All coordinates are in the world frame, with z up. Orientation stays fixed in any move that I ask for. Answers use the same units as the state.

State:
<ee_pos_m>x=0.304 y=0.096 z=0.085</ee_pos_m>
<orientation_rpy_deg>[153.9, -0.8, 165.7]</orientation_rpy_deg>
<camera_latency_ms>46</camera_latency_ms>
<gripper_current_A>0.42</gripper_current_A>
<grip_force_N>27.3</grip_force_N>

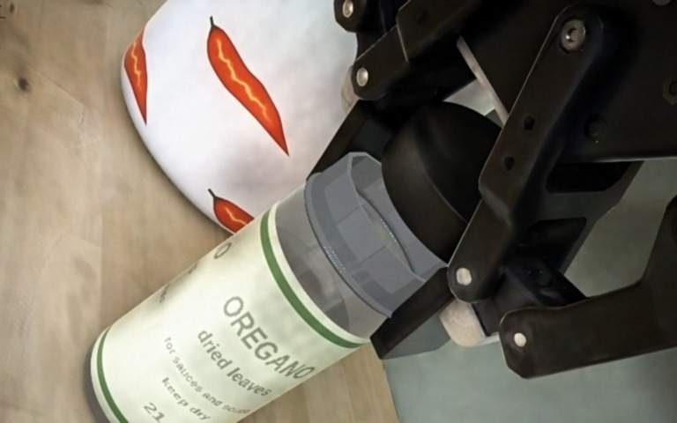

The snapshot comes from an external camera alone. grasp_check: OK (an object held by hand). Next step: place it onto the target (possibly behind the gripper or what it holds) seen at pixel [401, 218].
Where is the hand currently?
x=0.304 y=0.096 z=0.085
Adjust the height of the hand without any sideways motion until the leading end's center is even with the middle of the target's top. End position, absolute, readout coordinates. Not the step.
x=0.304 y=0.096 z=0.073
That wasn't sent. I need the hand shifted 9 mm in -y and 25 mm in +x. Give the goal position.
x=0.329 y=0.087 z=0.085
